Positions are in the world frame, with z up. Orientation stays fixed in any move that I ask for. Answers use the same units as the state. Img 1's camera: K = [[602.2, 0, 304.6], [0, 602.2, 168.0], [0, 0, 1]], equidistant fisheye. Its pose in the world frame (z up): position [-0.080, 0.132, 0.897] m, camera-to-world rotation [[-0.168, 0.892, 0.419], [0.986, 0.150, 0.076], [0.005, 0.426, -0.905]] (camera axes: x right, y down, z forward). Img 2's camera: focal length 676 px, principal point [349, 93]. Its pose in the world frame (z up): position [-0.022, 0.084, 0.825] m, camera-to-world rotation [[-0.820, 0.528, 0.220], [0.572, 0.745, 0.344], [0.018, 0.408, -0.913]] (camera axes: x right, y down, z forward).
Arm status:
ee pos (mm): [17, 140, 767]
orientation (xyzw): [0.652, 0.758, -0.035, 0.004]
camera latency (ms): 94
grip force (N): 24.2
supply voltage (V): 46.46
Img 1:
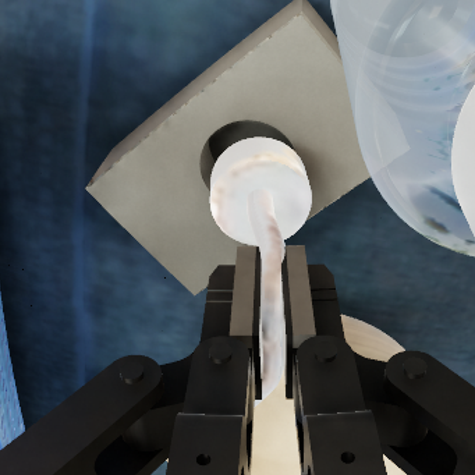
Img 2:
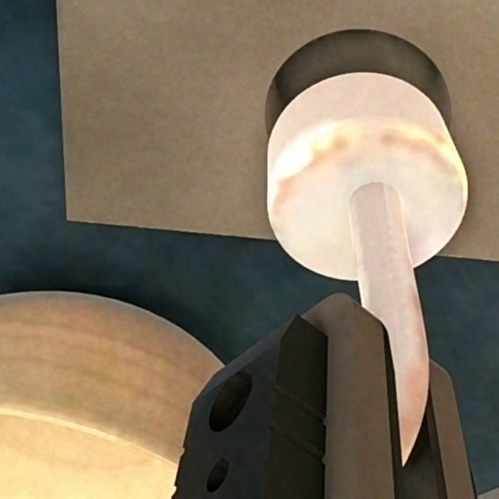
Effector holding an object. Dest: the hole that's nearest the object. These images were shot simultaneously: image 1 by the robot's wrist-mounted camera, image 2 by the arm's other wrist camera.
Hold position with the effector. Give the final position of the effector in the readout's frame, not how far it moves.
[17, 140, 767]
